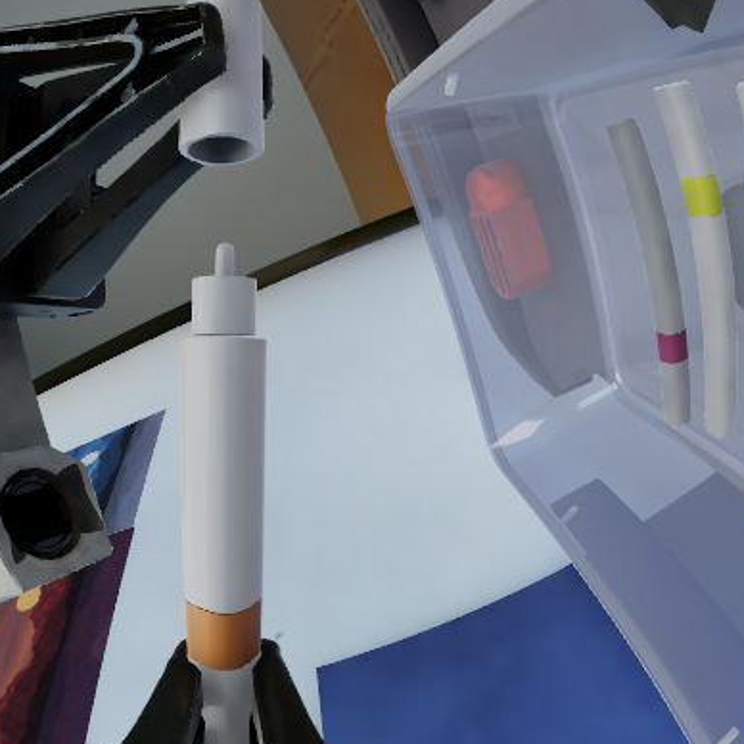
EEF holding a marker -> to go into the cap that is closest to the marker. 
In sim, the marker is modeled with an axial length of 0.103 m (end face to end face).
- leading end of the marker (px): [225, 243]
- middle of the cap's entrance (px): [221, 150]
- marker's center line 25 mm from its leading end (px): [223, 396]
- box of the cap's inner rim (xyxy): [187, 136, 255, 163]
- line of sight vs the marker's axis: 77 degrees
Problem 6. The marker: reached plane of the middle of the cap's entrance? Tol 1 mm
no
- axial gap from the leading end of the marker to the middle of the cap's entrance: 15.5 mm
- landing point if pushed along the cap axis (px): [225, 156]
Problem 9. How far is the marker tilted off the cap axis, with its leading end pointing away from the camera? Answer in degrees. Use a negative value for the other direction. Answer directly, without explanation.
0
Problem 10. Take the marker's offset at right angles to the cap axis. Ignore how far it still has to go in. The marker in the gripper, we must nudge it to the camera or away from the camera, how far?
To the camera, 2.5 mm.
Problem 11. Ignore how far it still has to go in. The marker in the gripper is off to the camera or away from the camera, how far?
Away from the camera, 2.5 mm.
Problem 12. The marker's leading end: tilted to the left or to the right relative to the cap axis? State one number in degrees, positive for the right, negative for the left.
1
